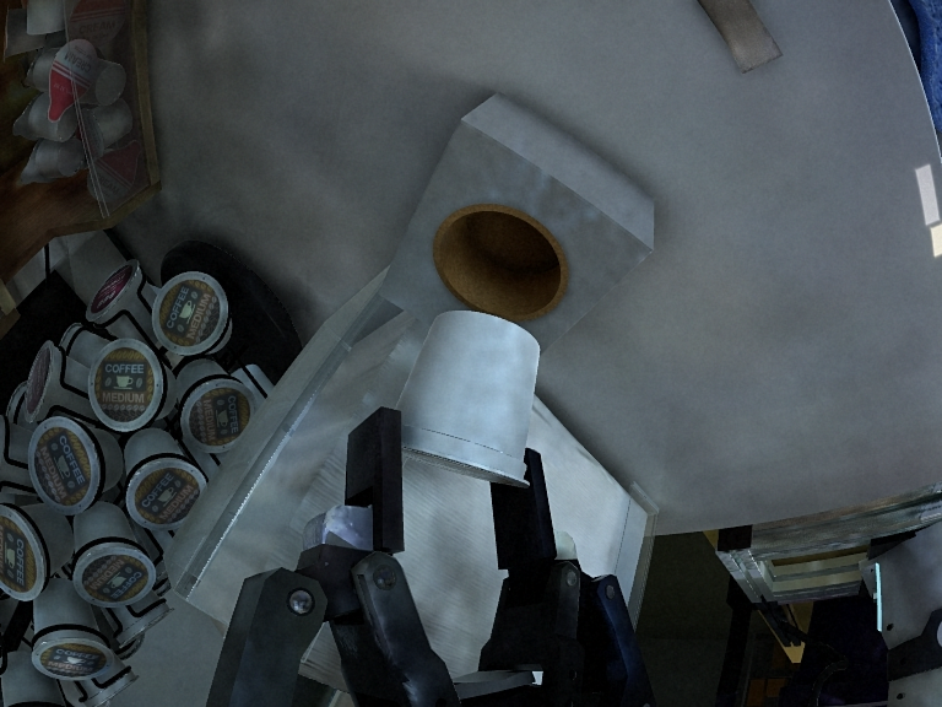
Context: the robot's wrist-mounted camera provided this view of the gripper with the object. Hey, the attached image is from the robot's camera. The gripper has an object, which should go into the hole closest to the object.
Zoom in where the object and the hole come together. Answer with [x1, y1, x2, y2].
[320, 40, 740, 460]
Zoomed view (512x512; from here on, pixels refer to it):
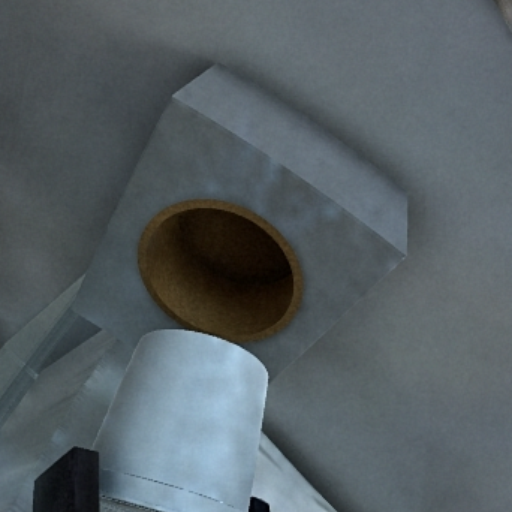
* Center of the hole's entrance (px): (217, 276)
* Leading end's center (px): (203, 360)
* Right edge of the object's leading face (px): (266, 380)
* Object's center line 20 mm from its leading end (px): (183, 428)
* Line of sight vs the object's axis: 69 degrees
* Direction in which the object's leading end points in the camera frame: [0.27, -0.91, 0.32]
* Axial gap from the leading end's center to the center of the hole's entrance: 17.9 mm
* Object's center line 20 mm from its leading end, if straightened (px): (177, 414)
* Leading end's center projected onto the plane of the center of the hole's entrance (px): (222, 319)
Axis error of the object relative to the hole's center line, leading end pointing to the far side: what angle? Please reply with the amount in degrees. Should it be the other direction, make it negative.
-20
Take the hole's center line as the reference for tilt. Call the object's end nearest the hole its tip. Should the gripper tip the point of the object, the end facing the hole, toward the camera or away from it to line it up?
Away from it
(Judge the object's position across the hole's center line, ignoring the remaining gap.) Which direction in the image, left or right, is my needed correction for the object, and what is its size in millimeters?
Left, 6.9 mm
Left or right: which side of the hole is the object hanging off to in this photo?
right
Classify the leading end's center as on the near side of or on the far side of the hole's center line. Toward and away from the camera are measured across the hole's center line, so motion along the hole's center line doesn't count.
Far side
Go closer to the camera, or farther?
Closer.
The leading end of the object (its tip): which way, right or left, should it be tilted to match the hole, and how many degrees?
Right, 9°
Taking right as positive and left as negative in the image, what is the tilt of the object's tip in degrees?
-9°
